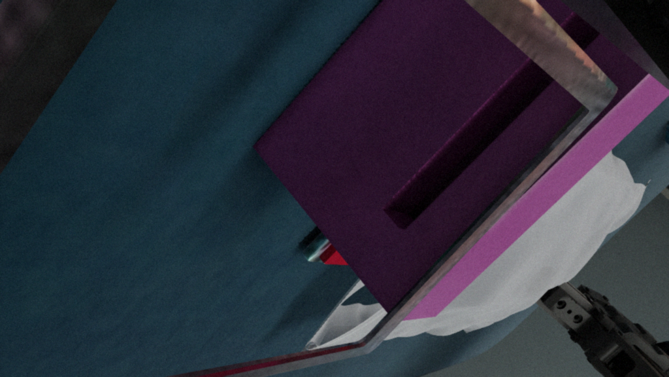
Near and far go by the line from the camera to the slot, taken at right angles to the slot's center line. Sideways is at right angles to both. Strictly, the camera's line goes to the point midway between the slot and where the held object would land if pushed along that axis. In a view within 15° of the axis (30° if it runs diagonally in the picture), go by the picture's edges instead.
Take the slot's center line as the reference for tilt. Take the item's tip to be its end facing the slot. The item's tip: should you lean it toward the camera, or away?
away
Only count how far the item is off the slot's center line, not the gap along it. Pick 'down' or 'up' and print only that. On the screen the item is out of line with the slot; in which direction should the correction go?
up
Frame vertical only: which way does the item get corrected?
Toward the top
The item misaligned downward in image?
Yes
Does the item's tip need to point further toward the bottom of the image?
Yes
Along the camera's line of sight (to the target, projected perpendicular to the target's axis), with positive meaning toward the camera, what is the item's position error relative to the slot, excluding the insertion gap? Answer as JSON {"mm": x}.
{"mm": 18}
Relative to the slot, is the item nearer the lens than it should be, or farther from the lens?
Nearer
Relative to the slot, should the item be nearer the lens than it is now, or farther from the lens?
Farther
